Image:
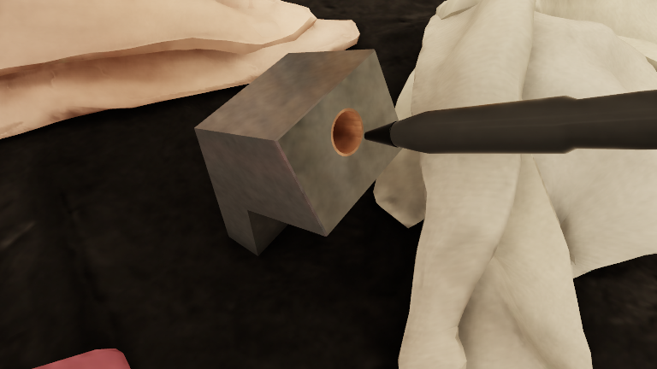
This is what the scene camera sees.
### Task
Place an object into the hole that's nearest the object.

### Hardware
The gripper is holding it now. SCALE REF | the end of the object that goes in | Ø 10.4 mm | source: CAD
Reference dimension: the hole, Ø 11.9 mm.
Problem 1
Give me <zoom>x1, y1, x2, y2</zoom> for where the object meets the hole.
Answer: <zoom>260, 30, 480, 250</zoom>
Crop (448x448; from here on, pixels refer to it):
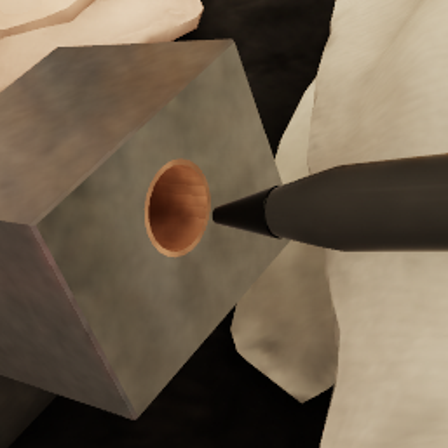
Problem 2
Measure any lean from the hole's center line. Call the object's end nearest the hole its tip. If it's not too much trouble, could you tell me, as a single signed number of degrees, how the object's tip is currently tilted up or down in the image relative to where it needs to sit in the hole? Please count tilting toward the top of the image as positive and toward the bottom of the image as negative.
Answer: -8°
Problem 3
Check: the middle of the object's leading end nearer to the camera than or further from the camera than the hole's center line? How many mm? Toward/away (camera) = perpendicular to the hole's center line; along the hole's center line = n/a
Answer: Nearer, 1.8 mm
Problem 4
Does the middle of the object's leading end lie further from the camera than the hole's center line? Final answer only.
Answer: No
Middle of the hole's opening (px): [178, 208]
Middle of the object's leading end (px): [217, 215]
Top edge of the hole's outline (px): [184, 164]
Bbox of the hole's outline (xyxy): [148, 164, 207, 251]
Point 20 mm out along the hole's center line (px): [299, 222]
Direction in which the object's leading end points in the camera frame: [-0.71, -0.03, 0.70]
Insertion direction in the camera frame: [-0.71, -0.16, 0.68]
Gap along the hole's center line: 8.4 mm
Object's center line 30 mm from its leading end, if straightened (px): [431, 241]
